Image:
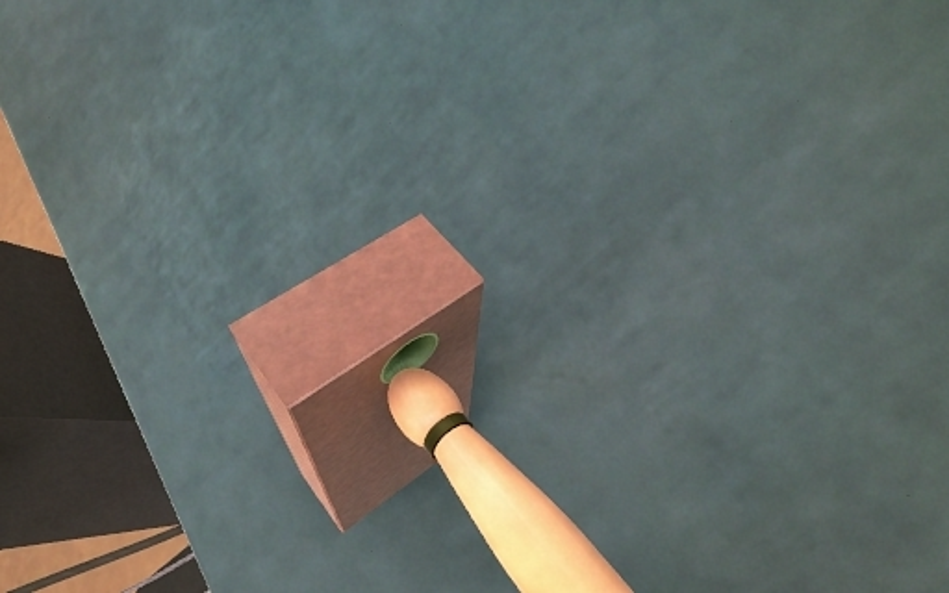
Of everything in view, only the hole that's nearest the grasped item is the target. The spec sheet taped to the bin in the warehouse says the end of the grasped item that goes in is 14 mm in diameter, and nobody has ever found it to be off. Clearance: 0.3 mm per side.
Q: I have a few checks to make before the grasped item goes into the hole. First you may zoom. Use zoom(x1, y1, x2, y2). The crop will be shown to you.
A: zoom(260, 300, 540, 580)
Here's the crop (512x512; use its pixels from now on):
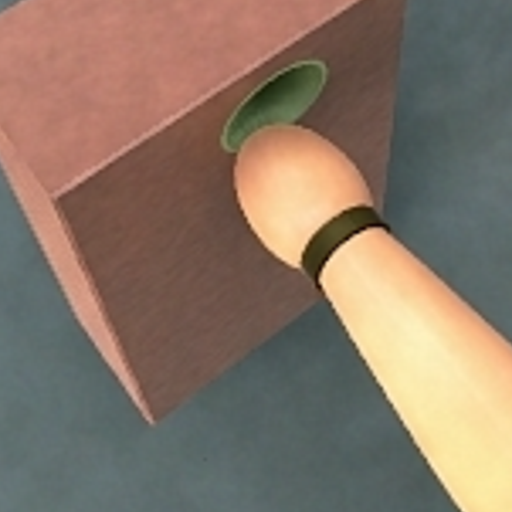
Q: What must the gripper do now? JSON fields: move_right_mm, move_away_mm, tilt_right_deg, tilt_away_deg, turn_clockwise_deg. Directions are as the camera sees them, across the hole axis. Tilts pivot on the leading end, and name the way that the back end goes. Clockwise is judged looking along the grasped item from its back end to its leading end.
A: {"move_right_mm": 4.3, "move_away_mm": -2.3, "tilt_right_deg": 0, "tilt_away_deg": 10, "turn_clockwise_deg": 0}
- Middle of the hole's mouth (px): [275, 107]
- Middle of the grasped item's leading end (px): [255, 139]
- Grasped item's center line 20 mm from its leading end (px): [349, 252]
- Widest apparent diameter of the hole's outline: 120 px
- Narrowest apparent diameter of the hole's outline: 46 px
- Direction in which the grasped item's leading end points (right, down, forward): [-0.60, -0.59, 0.54]
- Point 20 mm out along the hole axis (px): [377, 228]
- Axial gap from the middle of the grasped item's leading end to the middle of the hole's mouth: 1 mm
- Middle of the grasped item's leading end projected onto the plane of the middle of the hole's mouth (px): [252, 135]
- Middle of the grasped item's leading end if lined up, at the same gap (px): [278, 110]
